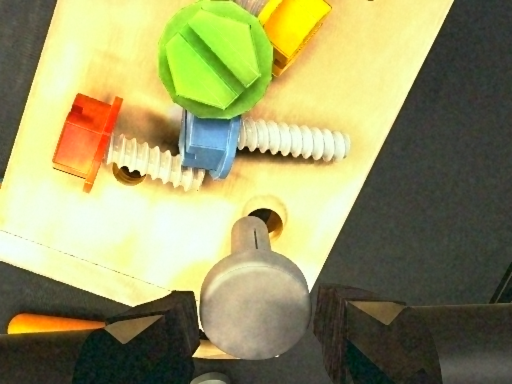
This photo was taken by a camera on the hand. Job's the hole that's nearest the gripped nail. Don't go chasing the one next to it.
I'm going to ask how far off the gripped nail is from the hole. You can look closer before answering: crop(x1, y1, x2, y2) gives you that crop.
crop(190, 180, 320, 310)
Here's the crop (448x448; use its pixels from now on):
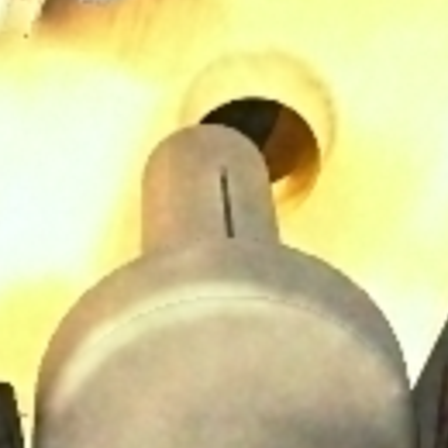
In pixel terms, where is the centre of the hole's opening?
(252, 162)
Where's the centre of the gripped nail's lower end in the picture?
(205, 180)
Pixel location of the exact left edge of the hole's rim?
(183, 169)
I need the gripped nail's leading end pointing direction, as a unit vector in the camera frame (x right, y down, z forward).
[-0.05, -0.36, 0.93]
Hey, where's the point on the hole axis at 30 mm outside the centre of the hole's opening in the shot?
(267, 270)
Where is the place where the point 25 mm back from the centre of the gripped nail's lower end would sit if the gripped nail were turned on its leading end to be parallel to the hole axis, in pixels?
(210, 272)
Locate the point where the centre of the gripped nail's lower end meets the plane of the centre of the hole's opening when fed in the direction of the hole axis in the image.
(204, 169)
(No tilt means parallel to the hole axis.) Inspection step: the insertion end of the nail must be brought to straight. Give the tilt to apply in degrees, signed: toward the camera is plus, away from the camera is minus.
-5°
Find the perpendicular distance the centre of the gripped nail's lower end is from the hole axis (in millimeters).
5 mm
